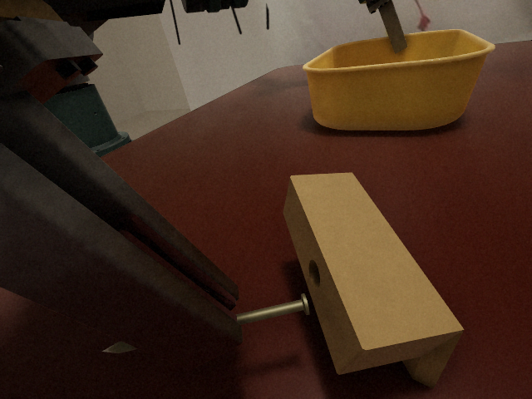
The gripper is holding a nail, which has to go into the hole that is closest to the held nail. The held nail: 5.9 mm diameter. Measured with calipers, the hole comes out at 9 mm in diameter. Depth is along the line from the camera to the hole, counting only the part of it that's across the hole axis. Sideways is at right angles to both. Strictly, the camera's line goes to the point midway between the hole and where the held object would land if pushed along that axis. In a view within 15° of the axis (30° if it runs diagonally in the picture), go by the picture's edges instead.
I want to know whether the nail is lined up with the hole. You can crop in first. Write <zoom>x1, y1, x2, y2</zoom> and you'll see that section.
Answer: <zoom>200, 219, 380, 399</zoom>
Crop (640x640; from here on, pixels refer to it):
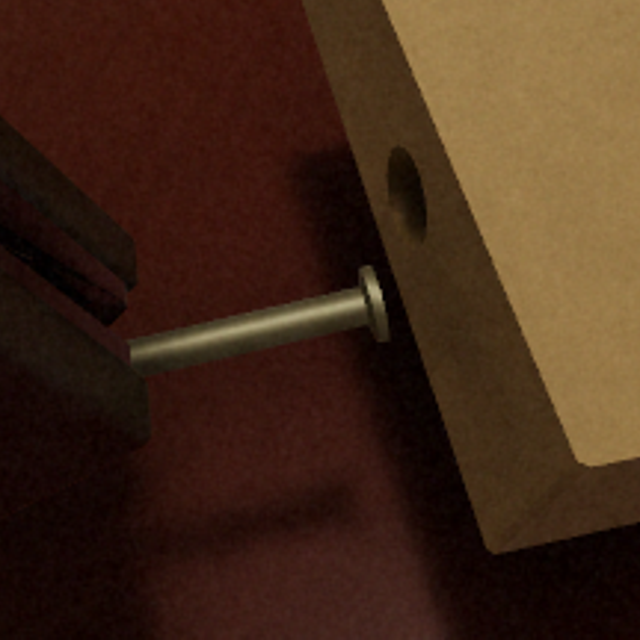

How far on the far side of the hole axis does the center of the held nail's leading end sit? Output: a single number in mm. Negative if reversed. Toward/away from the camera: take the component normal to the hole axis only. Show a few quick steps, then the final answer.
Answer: Leading end at (378, 302), hole at (405, 196)
Gap along the axis ≈ 5.0 mm
Pushed straight in, it lands at (435, 293)
Its miss has a component of 10.1 px towards the camera
Scale that way ≈ 4.1 px/mm
Offset = 10.1 / 4.1 = 2.5 mm
=> -2.5

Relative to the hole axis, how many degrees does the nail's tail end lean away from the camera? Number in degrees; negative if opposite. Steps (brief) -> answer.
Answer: If it were straight, the nail would be seen about 72° from end-on
It's seen about 83° from end-on
Its tail end leans 83 - 72 = 11° away from the camera, so its leading end points towards the camera
=> +11

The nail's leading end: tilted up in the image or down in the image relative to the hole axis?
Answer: up

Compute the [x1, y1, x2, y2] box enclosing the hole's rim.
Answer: [386, 146, 427, 249]

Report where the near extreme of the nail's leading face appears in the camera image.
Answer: (383, 304)

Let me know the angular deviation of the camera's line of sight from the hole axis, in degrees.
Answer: 70°

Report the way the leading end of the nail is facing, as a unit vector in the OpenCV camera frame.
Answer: [0.98, -0.20, 0.06]

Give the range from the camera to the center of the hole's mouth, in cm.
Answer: 8.7 cm

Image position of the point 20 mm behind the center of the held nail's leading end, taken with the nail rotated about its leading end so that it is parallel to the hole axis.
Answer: (139, 340)
